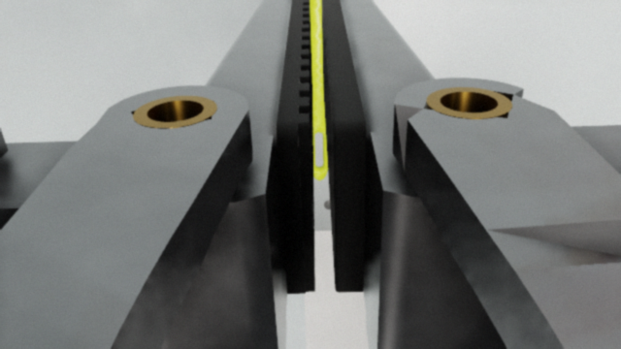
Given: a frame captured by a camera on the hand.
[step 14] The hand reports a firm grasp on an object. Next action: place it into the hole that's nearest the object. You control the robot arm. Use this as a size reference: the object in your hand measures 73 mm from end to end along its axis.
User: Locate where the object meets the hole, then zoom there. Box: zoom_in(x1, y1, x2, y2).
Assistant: zoom_in(190, 50, 410, 270)
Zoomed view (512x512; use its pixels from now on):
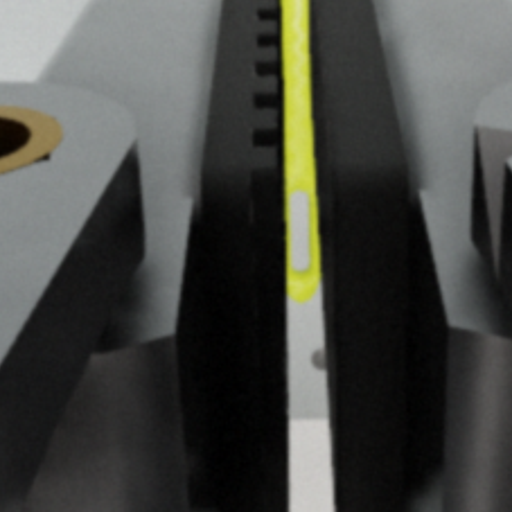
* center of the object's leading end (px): [301, 301]
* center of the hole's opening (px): [341, 358]
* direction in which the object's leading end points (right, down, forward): [0.03, 0.87, 0.49]
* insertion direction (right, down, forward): [0.02, 0.88, 0.48]
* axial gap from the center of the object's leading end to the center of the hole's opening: 7 mm
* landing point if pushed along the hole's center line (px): [302, 361]
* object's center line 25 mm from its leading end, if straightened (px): [297, 49]

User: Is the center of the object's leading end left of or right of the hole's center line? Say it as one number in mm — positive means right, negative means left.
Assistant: -4

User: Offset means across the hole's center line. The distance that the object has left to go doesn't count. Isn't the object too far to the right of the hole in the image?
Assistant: No

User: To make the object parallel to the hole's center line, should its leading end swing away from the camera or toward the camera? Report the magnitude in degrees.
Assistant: toward, 1°

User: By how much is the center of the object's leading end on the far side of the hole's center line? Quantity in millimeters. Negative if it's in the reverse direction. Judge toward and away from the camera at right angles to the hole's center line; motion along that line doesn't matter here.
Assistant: -1
